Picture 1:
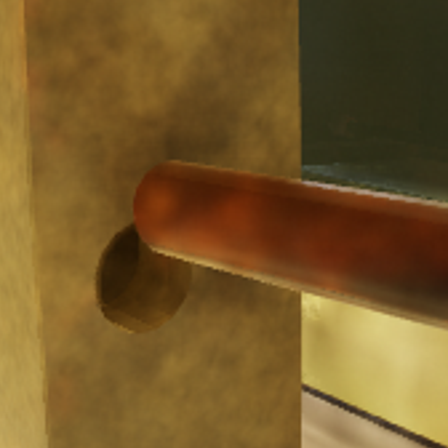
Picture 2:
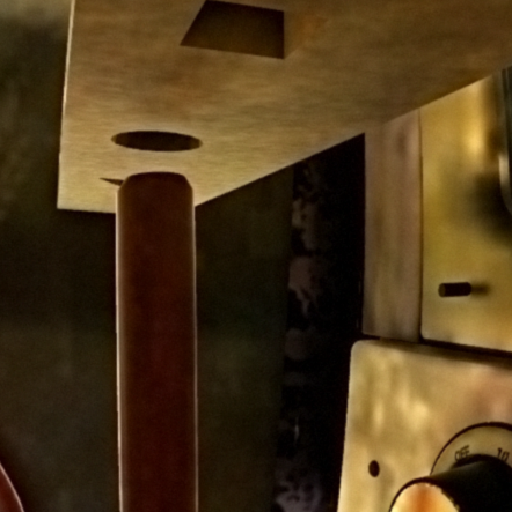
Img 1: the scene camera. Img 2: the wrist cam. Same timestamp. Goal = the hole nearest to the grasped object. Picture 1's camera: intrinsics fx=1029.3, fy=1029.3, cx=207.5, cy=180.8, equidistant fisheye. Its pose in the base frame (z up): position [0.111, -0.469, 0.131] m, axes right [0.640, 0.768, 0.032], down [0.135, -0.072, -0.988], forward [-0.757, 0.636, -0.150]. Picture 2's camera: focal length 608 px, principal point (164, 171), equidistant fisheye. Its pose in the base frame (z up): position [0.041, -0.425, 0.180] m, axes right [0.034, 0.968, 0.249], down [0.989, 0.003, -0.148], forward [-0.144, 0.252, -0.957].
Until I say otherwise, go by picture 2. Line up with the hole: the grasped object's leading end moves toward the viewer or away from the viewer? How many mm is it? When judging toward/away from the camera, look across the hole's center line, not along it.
away, 9.2 mm

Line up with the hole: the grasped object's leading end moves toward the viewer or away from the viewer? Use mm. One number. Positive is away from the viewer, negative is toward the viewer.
9.2

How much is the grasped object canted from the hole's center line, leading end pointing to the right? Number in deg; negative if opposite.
-4

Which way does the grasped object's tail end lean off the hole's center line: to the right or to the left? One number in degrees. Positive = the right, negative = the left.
4

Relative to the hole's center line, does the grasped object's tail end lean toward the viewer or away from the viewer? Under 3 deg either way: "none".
none

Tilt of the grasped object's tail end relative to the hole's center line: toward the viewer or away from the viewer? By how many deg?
toward, 1 deg
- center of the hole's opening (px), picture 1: (144, 276)
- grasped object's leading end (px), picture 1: (160, 204)
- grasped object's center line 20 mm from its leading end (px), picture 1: (299, 232)
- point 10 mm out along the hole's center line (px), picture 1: (197, 298)
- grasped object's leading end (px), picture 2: (155, 177)
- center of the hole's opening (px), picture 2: (156, 142)
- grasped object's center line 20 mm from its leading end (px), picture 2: (157, 353)
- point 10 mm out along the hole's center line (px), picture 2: (152, 218)
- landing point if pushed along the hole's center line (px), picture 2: (158, 125)
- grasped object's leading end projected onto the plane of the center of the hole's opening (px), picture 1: (129, 194)

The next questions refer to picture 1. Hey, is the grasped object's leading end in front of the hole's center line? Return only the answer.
yes

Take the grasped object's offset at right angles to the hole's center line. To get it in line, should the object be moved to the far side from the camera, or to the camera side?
To the far side from the camera, 5.3 mm.
